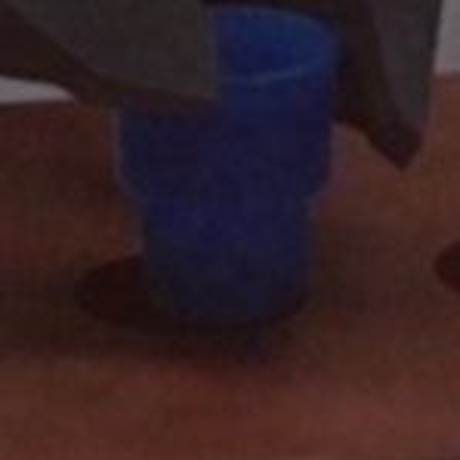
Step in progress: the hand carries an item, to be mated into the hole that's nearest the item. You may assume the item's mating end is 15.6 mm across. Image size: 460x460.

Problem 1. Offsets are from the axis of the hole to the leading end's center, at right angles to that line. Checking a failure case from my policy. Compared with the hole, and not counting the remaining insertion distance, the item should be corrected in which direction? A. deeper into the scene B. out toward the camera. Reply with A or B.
A

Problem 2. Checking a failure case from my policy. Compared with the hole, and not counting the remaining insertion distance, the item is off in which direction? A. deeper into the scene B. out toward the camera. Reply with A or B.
B

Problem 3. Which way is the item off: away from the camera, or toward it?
toward

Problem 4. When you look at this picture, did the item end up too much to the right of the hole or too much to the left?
right

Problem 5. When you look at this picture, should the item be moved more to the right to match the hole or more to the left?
left

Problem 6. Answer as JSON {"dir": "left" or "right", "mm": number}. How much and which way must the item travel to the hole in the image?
{"dir": "left", "mm": 2.5}
